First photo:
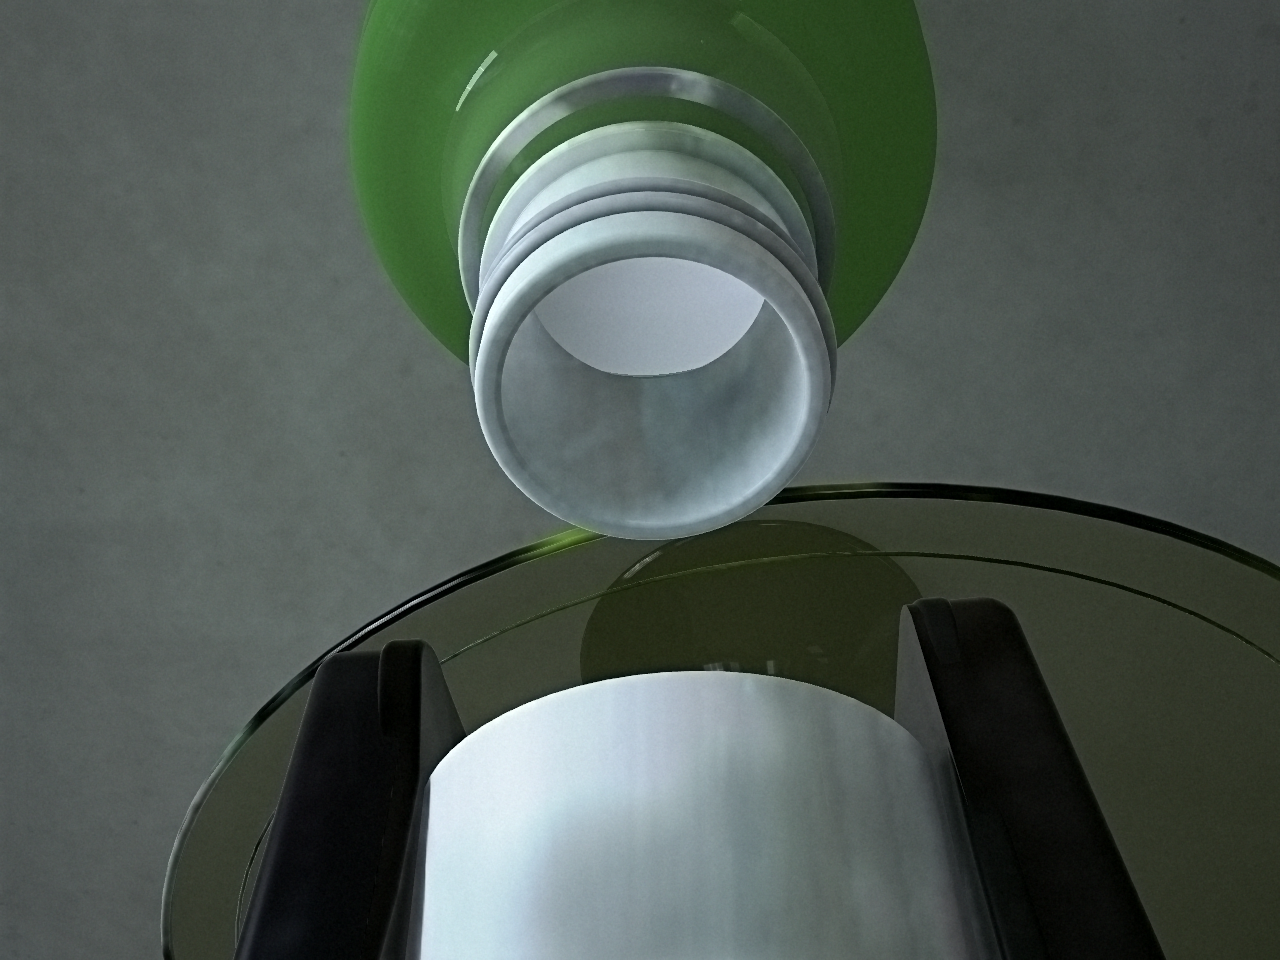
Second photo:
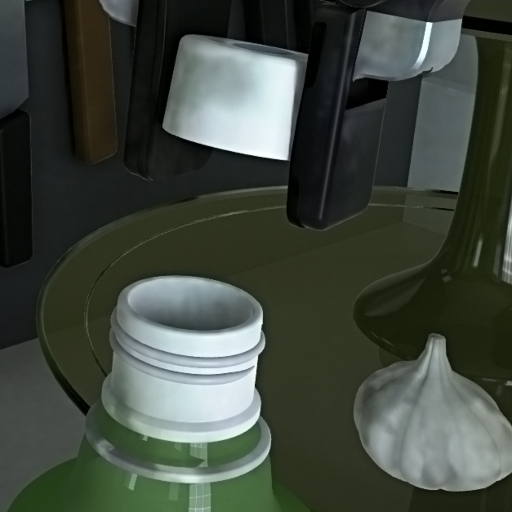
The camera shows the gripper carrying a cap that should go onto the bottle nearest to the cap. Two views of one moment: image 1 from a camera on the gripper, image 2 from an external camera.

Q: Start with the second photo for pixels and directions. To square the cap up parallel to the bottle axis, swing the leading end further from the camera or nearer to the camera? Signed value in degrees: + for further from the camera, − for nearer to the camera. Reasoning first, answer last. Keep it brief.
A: If it were straight, the cap would be seen about 74° from end-on
It's seen about 83° from end-on
Its back end leans 83 - 74 = 9° further from the camera, so its leading end points nearer to the camera
=> 9
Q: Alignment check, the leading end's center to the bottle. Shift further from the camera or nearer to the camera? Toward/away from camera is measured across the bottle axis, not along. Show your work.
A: The second photo: leading end at (244, 142), bottle at (190, 302)
The first photo: leading end at (679, 822), bottle at (653, 402)
Let g be the gap along the axis, d the offset away from the second photo's camera, and s the offset to the right in the second photo
s ≈ 6.8 mm
In the second photo it looks 29.1 mm out along the axis: 0.92 g + 0.39 d - 0.01 s = 29.1
In the first photo it looks 0.1 mm across the axis (right is positive): 0.55 d - 0.83 s = 0.1
Solving: g = 27.3 mm, d = 10.4 mm
=> Nearer
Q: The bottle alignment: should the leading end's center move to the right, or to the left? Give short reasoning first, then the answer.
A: Leading end at (244, 142), bottle at (190, 302)
Gap along the axis ≈ 27.2 mm
Pushed straight on, it lands at (230, 284)
Its miss has a component of 37.8 px to the right
Scale that way ≈ 5.56 px/mm
Offset = 37.8 / 5.56 = 6.8 mm
=> Left
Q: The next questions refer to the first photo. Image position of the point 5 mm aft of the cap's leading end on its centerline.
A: (684, 905)
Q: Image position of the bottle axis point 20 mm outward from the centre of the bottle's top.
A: (663, 578)
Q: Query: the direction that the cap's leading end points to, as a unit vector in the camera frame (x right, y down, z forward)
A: [-0.03, -0.70, 0.72]
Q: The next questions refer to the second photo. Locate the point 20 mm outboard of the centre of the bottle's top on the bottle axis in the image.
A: (200, 195)
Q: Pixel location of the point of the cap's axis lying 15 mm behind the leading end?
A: (260, 60)
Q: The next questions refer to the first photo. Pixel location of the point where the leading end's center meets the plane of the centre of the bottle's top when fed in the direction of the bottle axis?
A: (662, 539)
